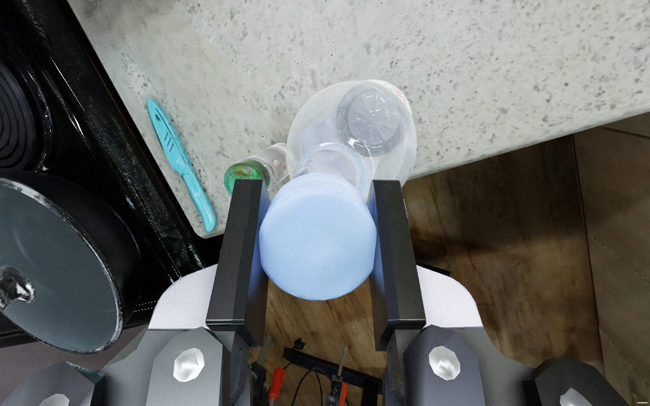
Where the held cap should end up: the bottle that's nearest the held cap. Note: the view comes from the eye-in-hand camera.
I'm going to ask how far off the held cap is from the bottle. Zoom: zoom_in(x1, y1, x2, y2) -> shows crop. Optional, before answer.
zoom_in(220, 130, 410, 320)
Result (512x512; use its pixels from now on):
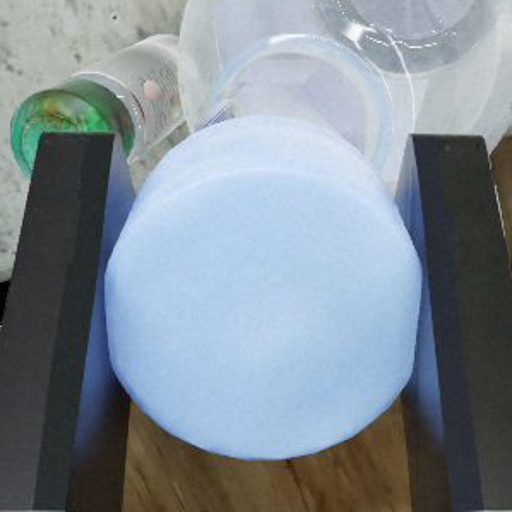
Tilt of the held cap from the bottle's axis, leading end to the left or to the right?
Left
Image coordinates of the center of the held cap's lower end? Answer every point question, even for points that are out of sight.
(264, 248)
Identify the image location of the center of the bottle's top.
(272, 160)
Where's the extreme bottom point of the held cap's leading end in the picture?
(265, 370)
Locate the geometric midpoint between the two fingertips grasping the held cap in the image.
(266, 188)
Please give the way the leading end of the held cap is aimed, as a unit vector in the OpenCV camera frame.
[-0.02, -0.29, 0.96]
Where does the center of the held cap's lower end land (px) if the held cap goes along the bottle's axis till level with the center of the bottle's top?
(314, 163)
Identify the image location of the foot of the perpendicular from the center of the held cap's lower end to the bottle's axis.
(211, 244)
